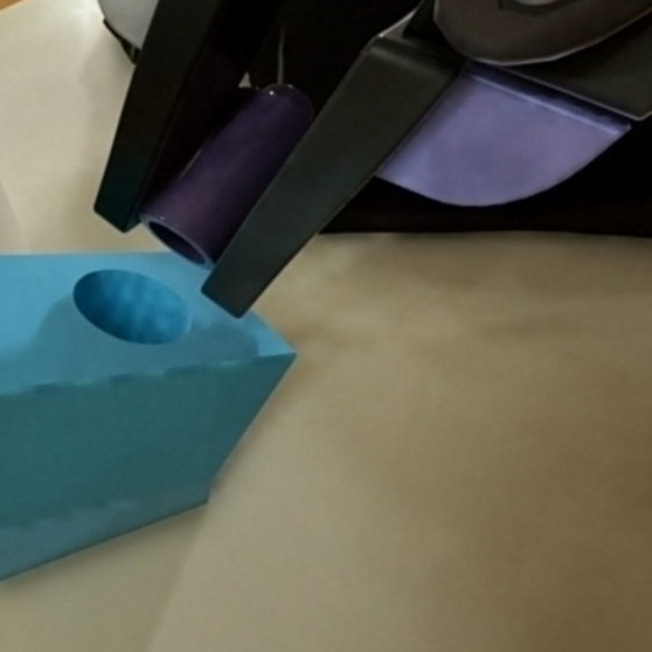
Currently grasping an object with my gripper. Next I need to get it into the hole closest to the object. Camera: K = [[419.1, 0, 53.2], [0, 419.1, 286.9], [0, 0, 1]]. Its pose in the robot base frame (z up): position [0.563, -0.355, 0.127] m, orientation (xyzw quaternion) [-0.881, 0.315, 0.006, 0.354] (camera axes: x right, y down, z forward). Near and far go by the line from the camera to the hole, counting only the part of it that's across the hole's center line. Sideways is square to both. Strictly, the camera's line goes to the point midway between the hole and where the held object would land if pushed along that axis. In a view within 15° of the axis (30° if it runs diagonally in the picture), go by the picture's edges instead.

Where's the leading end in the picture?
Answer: (176, 243)
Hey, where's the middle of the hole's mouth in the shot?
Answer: (131, 302)
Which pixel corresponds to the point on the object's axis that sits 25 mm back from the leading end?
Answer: (274, 120)
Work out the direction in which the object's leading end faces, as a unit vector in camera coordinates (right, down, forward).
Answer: [-0.62, 0.78, 0.04]
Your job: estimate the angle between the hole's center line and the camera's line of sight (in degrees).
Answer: 56°
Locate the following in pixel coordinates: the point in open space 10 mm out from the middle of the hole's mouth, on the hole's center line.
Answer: (147, 255)
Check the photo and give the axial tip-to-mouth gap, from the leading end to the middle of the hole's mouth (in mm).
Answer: 13.2 mm
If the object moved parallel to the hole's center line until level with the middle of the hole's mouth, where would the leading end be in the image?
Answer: (152, 306)
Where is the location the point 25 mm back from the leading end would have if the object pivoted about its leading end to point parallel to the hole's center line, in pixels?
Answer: (239, 74)
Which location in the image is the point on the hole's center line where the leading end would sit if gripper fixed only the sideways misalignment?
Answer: (153, 238)
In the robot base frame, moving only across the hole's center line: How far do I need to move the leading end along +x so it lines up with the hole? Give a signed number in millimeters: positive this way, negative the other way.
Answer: -2.6
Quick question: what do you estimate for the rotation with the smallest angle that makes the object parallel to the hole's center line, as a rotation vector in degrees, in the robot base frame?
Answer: [4, -41, -2]
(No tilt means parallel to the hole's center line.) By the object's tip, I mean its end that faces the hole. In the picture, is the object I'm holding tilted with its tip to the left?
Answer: Yes
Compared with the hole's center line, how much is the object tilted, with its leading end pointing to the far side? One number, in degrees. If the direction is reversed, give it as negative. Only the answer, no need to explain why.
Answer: -37
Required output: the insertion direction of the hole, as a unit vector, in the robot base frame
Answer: [-0.46, 0.00, -0.89]
